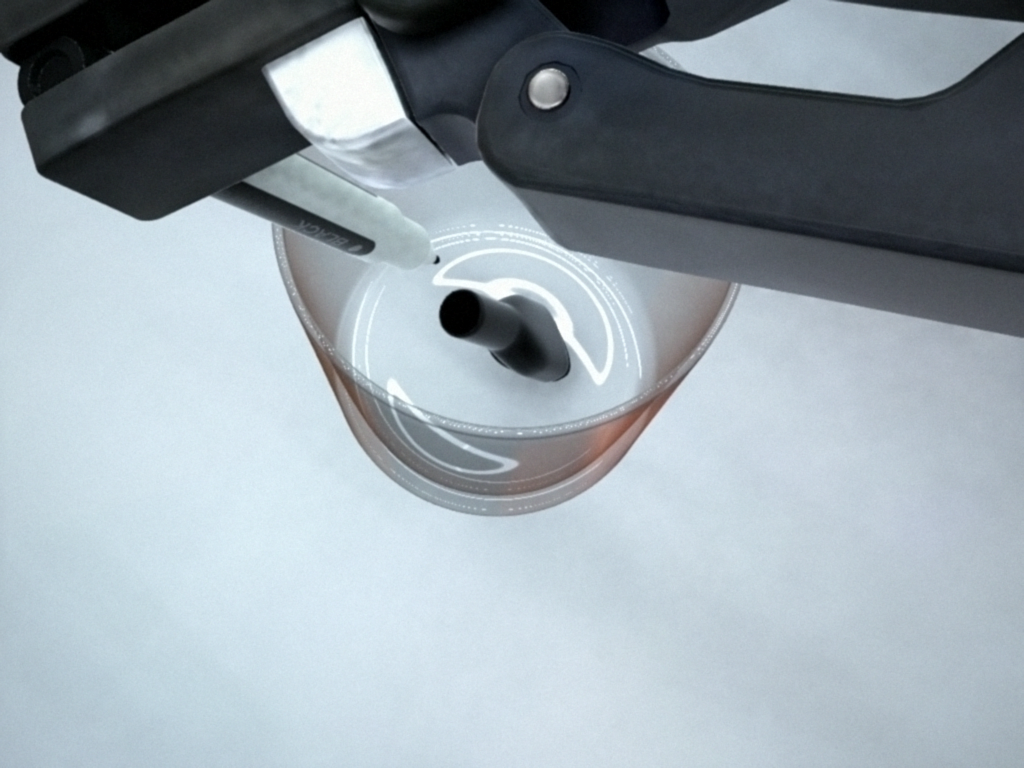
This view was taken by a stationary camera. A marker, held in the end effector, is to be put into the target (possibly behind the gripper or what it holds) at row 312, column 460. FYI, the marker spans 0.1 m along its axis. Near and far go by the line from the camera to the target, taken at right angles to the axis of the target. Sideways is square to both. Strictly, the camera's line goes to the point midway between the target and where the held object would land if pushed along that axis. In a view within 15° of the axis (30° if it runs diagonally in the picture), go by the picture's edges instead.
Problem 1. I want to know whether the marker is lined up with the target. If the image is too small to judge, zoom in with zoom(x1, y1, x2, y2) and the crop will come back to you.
zoom(330, 160, 560, 390)
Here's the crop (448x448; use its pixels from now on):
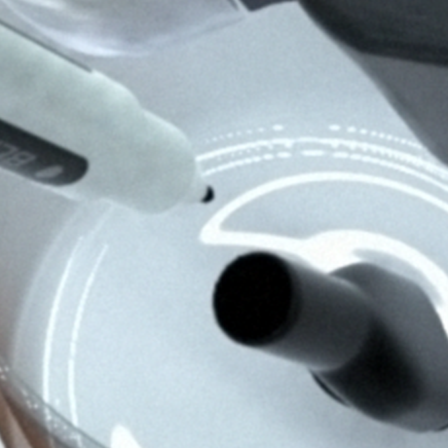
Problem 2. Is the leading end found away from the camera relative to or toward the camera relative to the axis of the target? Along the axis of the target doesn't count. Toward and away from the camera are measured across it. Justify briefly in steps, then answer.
Leading end at (214, 198), target at (253, 297)
Gap along the axis ≈ 17.4 mm
Pushed straight in, it lands at (292, 232)
Its miss has a component of 12.5 px toward the camera
Scale that way ≈ 8.51 px/mm
Offset = 12.5 / 8.51 = 1.5 mm
So: Toward
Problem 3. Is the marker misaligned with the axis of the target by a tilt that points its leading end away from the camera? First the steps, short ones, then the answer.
If it were straight, the marker would be seen about 30° from end-on
It's seen about 27° from end-on
Its rear end leans 30 - 27 = 3° toward the camera, so its leading end points away from the camera
So: Yes
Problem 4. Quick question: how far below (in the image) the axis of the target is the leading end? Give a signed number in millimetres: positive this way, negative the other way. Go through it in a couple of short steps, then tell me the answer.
Leading end at (214, 198), target at (253, 297)
Gap along the axis ≈ 17.4 mm
Pushed straight in, it lands at (292, 232)
Its miss has a component of 75.5 px up in the image
Scale that way ≈ 9.65 px/mm
Offset = 75.5 / 9.65 = 7.8 mm
So: -7.8
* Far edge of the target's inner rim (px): (219, 284)
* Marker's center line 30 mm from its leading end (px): (68, 129)
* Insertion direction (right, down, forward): [0.41, 0.10, 0.91]
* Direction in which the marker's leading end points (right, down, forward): [0.35, 0.09, 0.93]
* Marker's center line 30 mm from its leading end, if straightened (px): (48, 127)
